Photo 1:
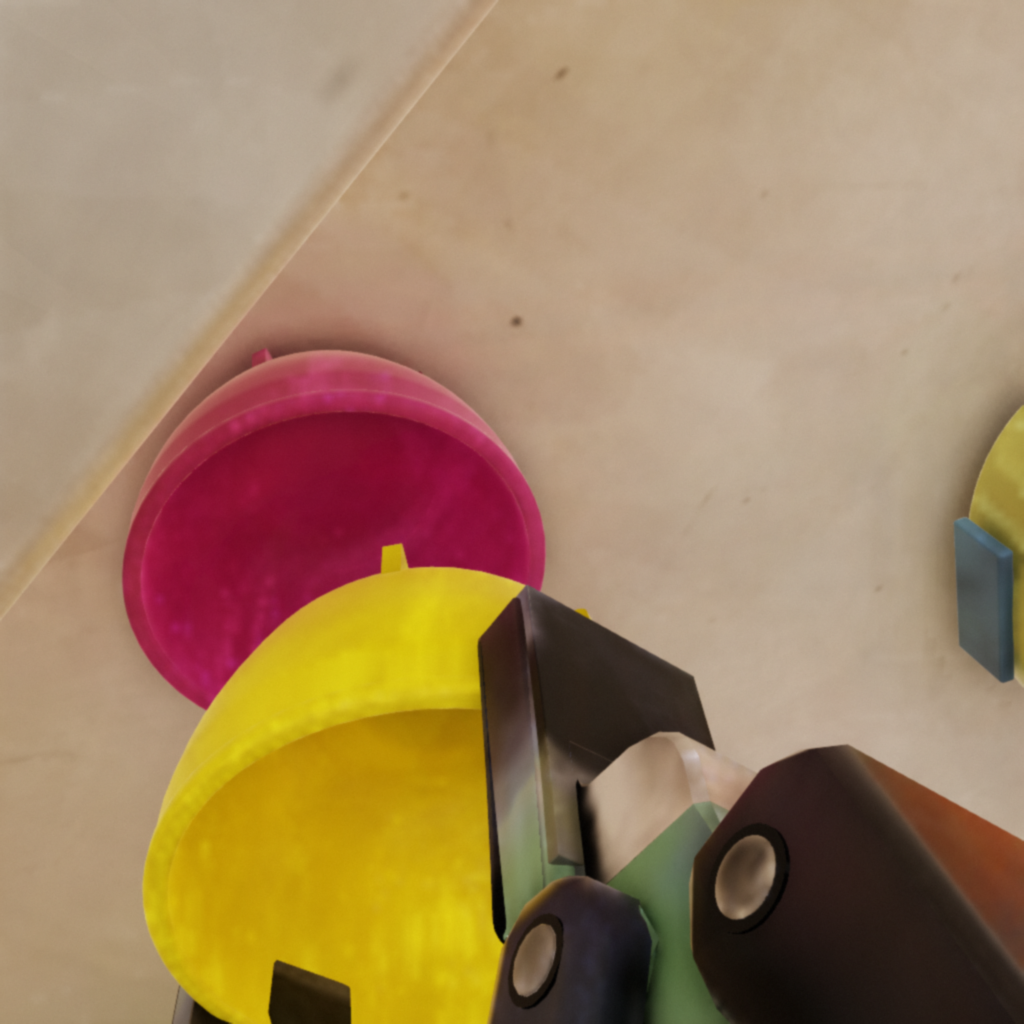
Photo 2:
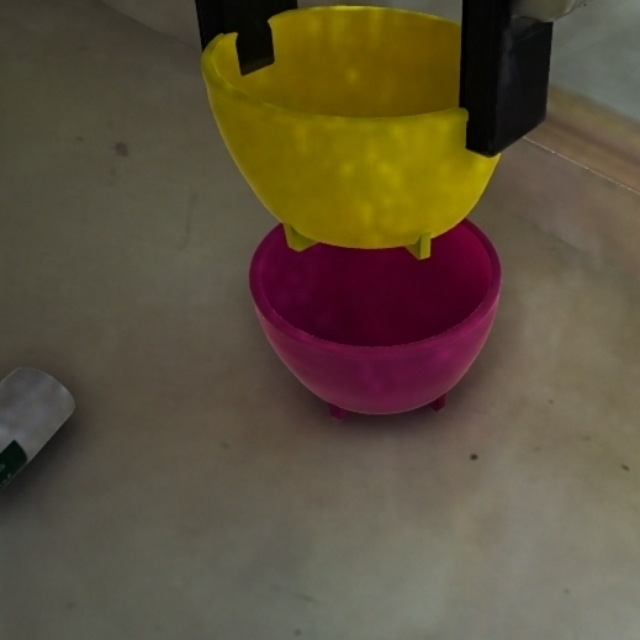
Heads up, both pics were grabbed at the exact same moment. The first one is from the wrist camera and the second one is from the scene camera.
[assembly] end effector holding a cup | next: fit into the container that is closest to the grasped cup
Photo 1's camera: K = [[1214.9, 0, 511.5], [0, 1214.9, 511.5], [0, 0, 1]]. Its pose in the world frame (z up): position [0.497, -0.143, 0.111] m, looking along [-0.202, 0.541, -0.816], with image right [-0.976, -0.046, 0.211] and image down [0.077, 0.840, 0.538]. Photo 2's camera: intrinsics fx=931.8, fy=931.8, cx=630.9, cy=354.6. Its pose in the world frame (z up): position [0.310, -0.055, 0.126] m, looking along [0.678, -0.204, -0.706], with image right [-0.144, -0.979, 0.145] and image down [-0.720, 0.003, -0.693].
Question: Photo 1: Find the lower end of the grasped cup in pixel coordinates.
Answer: (429, 683)

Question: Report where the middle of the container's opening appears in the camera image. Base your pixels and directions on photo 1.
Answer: (342, 583)

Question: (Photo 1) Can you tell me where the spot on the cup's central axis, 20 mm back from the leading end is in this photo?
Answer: (434, 802)

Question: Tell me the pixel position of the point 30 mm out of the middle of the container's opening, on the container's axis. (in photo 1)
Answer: (367, 730)

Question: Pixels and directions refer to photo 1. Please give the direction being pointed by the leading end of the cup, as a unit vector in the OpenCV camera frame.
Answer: [-0.08, -0.55, 0.83]

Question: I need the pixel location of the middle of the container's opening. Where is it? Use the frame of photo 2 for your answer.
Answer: (378, 266)

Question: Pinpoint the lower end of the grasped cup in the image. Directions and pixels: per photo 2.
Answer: (373, 211)

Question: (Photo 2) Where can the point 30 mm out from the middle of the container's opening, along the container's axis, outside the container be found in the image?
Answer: (372, 161)

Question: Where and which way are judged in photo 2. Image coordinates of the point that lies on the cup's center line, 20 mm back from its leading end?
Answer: (368, 125)

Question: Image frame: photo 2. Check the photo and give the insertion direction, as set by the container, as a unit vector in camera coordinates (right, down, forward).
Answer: [-0.14, 0.69, 0.71]

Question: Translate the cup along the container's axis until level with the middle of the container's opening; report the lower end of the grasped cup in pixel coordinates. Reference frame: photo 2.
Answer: (378, 290)

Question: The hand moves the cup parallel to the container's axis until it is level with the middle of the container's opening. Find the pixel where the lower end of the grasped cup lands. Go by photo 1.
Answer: (403, 576)

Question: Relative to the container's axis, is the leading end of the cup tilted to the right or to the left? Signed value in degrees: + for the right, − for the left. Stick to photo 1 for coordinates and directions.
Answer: 7

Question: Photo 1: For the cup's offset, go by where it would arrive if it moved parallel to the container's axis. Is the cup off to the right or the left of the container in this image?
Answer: The right

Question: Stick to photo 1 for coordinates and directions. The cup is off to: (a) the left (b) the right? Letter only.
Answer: b

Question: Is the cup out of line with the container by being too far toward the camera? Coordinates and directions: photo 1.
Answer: No

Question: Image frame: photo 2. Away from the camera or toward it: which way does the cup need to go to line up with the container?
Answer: away

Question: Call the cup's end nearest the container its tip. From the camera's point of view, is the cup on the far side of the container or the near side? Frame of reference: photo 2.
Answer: The near side
